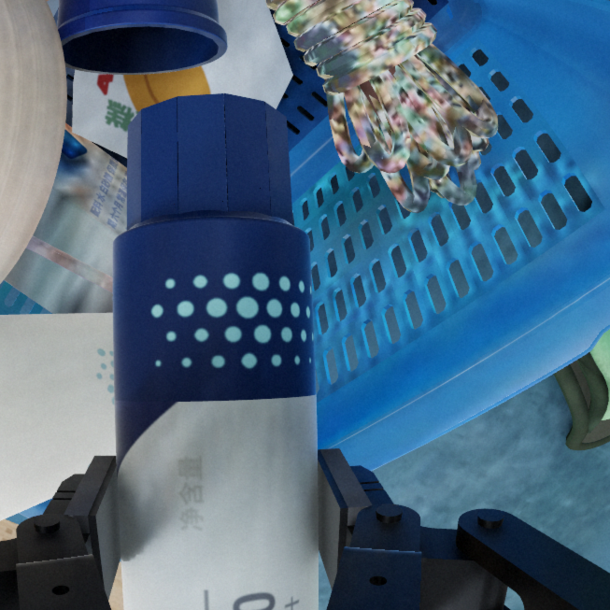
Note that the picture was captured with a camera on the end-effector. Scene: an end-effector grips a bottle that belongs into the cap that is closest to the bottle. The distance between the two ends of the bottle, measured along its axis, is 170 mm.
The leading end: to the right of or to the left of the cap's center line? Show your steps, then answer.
Leading end at (208, 128), cap at (138, 52)
Gap along the axis ≈ 22.2 mm
Pushed straight in, it lands at (205, 47)
Its miss has a component of 67.7 px right
Scale that way ≈ 3.76 px/mm
Offset = 67.7 / 3.76 = 18.0 mm
Final answer: Right
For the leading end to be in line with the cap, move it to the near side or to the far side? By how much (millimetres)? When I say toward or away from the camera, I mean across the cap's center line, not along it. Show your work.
Leading end at (208, 128), cap at (138, 52)
Gap along the axis ≈ 22.2 mm
Pushed straight in, it lands at (205, 47)
Its miss has a component of 2.5 px to the near side
Scale that way ≈ 1.07 px/mm
Offset = 2.5 / 1.07 = 2.3 mm
Final answer: Far side, 2.3 mm
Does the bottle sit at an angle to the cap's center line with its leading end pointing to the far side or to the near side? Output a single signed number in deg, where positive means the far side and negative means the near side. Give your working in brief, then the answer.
If it were straight, the bottle would be seen about 80° from end-on
It's seen about 66° from end-on
Its rear end leans 80 - 66 = 14° to the near side, so its leading end points to the far side
Final answer: 14
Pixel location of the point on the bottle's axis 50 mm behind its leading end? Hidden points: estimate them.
(212, 318)
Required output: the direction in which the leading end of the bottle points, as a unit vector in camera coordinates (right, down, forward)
[-0.03, -1.00, 0.09]
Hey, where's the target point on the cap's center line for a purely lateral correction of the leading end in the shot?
(139, 131)
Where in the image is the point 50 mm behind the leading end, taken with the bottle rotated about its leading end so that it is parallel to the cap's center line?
(214, 317)
